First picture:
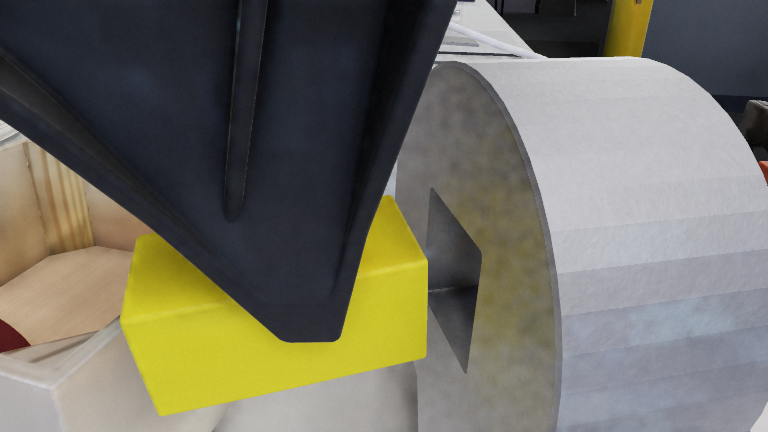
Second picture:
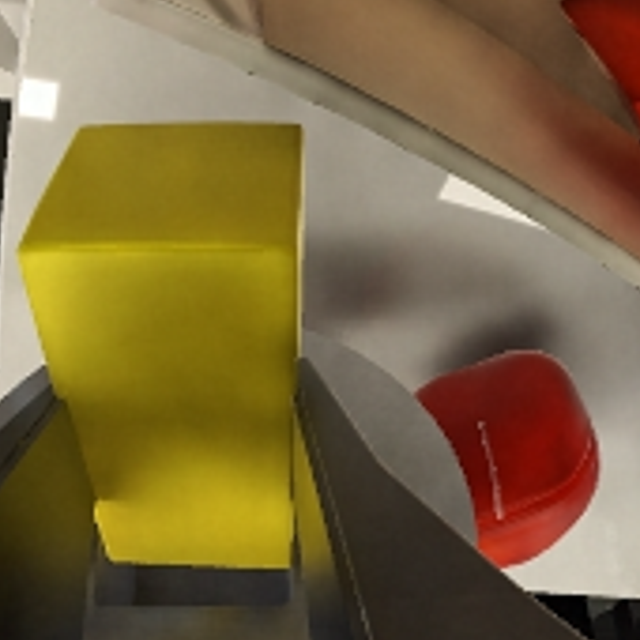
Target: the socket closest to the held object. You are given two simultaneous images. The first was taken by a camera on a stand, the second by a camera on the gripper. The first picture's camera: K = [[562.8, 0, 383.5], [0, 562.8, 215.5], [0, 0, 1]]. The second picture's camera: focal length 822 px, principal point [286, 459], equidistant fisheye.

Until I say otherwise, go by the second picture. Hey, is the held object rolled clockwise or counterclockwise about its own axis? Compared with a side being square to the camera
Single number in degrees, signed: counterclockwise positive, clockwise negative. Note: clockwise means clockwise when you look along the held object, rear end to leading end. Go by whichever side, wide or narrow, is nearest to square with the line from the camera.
-13
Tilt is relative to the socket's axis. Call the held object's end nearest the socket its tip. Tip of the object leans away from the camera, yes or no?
No
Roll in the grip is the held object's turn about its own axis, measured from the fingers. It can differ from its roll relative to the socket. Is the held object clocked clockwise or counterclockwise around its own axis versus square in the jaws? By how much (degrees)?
Clockwise, 5 degrees
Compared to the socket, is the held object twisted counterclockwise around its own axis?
No
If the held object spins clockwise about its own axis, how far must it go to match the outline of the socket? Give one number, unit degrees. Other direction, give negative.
-4
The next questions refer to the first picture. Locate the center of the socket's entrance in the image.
[447, 276]
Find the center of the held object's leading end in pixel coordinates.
[409, 273]
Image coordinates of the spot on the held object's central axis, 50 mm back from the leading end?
[193, 315]
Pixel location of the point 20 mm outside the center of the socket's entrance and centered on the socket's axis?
[365, 285]
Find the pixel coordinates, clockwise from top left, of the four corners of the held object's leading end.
[392, 192], [429, 260], [428, 360], [394, 283]
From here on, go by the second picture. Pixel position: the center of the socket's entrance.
[194, 519]
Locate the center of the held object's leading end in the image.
[208, 492]
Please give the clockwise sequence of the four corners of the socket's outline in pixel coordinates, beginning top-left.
[108, 444], [288, 440], [293, 604], [92, 606]
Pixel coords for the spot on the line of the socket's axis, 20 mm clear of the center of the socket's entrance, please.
[182, 455]
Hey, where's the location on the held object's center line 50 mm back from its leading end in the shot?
[175, 245]
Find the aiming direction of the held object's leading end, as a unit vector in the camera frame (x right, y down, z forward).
[0.01, 0.62, 0.78]
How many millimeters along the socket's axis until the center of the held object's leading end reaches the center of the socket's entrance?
8.4 mm
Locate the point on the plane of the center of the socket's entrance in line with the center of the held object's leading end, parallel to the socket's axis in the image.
[212, 518]
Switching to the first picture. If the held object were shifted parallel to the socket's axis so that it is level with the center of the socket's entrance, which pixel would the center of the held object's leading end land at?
[443, 270]
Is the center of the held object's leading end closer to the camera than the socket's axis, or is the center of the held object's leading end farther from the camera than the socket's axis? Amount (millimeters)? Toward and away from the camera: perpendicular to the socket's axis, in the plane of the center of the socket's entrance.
Farther, 2.7 mm
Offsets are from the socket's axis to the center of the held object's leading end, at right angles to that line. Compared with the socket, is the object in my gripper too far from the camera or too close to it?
It's too far from the camera.
